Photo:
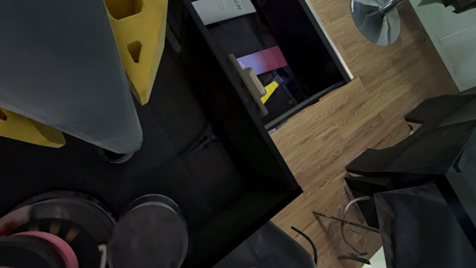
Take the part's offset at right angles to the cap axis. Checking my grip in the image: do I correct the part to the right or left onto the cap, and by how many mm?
Left, 11 mm

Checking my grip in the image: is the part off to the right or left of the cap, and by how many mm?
Right, 11 mm

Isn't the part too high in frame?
Yes
